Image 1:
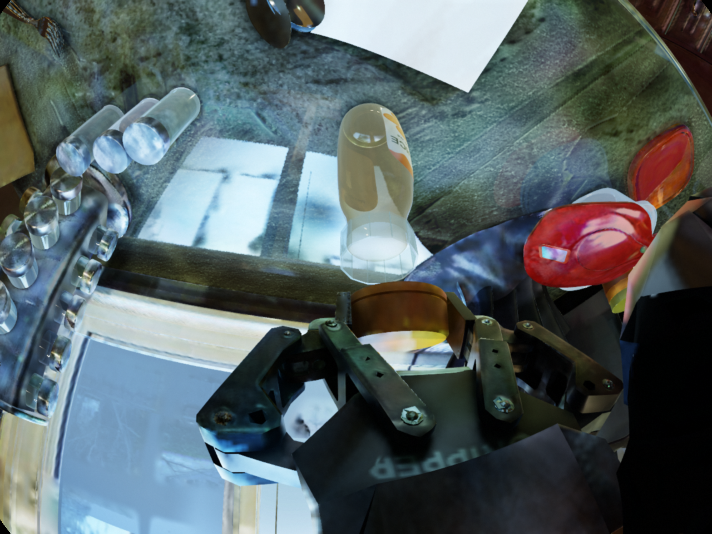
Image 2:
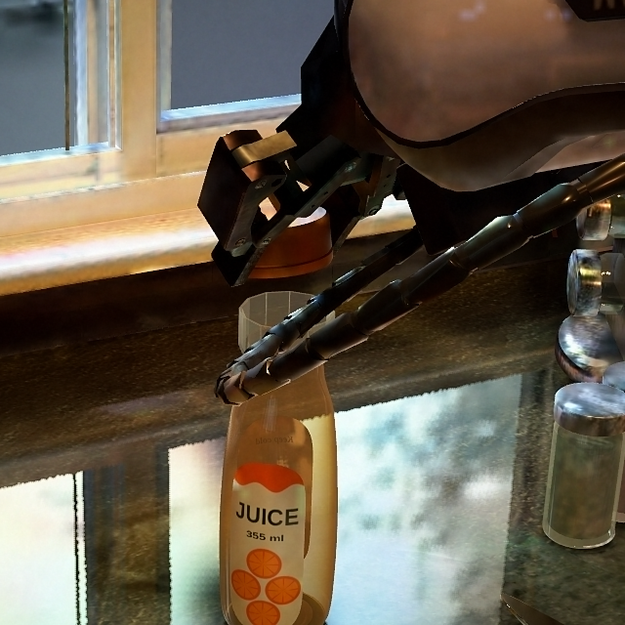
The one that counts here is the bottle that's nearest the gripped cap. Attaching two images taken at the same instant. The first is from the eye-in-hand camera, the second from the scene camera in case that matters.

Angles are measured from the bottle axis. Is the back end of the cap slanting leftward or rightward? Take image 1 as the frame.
It slants leftward.

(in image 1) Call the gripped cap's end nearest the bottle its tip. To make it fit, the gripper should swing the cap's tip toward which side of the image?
Left

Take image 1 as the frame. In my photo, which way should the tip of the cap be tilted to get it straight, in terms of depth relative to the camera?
Away from the camera

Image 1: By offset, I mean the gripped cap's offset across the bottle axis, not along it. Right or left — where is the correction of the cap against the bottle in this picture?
Left

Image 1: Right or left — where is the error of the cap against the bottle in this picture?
Right
